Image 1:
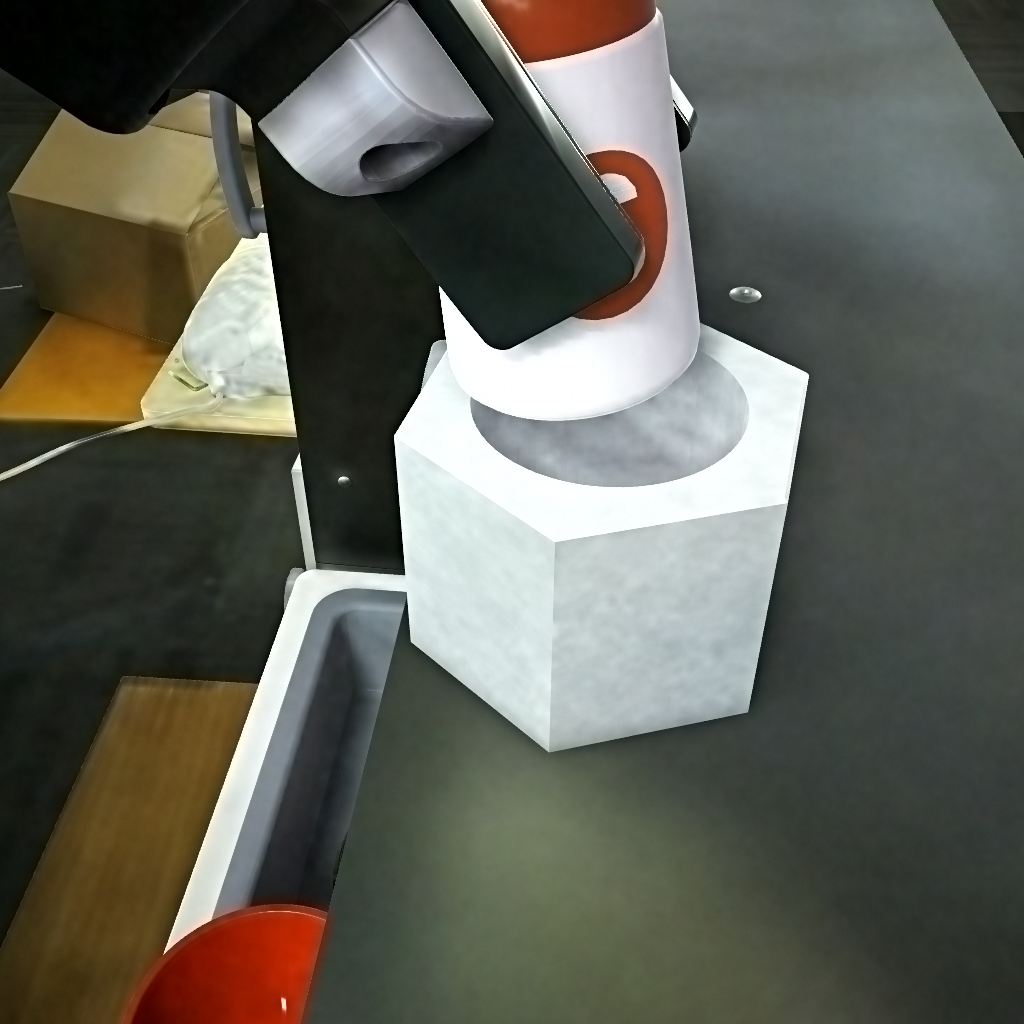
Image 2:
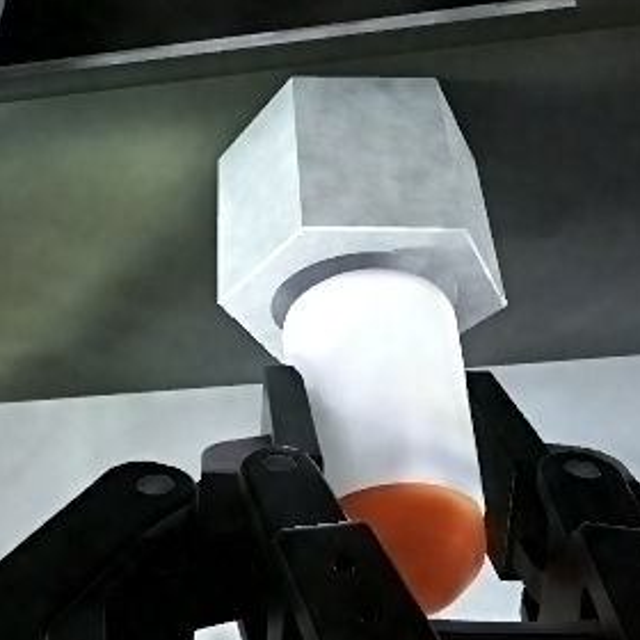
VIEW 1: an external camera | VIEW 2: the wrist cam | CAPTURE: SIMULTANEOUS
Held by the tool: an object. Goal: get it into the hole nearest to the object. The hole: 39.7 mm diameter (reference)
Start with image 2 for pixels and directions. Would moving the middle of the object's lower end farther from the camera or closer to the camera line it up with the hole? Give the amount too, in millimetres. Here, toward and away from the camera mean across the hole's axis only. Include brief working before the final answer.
Image 2: leading end at (366, 318), hole at (362, 305)
Image 1: leading end at (575, 360), hole at (608, 401)
Let g be the gap along the axis, d the offset away from image 2's camera, and s the offset to the right in image 2
s ≈ 0.4 mm
In image 2 it looks 2.7 mm out along the axis: 0.85 g + 0.53 d = 2.7
In image 1 it looks -5.0 mm across the axis (right is positive): 1.0 d - 0.03 s = -5.0
Solving: g = 6.3 mm, d = -5.0 mm
Answer: farther, 5.0 mm

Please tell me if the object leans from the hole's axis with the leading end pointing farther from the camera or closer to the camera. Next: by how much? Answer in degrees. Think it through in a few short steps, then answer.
If it were straight, the object would be seen about 59° from end-on
It's seen about 51° from end-on
Its back end leans 59 - 51 = 8° closer to the camera, so its leading end points farther from the camera
Answer: farther, 8 degrees

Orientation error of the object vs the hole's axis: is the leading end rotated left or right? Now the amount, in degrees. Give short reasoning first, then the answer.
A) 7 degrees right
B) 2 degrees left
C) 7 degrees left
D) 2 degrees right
Leading end at (366, 318)
50 mm back along its center line: (400, 549)
If it were straight, that would be at (393, 564)
The difference has a component of 8.5 px right
At about 5.95 px/mm, that's 8.5 / 5.95 = 1.4 mm
Its back end leans asin(1.4 / 50) = 2° that way, so its leading end points left
Answer: B
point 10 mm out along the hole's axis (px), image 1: (612, 340)
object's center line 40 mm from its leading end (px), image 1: (540, 72)
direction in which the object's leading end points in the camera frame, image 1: [0.14, 0.79, 0.60]
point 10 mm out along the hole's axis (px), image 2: (367, 346)
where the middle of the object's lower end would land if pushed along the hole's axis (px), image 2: (363, 293)
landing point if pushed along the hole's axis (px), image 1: (574, 398)
